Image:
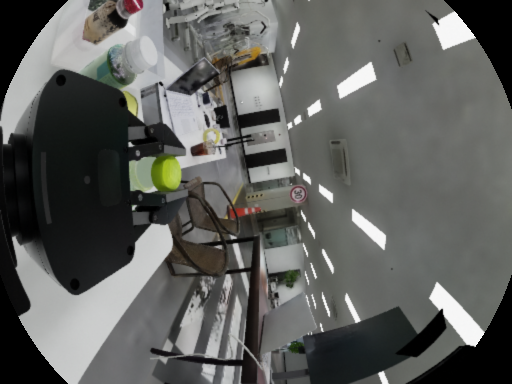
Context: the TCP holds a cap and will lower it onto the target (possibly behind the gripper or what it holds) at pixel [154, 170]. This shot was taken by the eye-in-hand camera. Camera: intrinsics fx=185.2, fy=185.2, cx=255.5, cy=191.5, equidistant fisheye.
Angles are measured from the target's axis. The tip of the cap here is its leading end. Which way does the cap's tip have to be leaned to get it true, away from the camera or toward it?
Toward
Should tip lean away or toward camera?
toward
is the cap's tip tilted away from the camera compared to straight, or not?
yes
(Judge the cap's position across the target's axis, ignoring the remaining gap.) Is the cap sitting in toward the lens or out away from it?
out
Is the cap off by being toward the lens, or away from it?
Away from the lens, 5 mm.
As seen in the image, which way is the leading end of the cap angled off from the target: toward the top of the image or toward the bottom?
top
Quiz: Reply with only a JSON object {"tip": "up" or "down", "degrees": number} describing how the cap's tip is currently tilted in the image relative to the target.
{"tip": "up", "degrees": 6.8}
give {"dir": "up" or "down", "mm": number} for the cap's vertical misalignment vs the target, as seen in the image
{"dir": "down", "mm": 4}
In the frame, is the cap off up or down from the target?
down
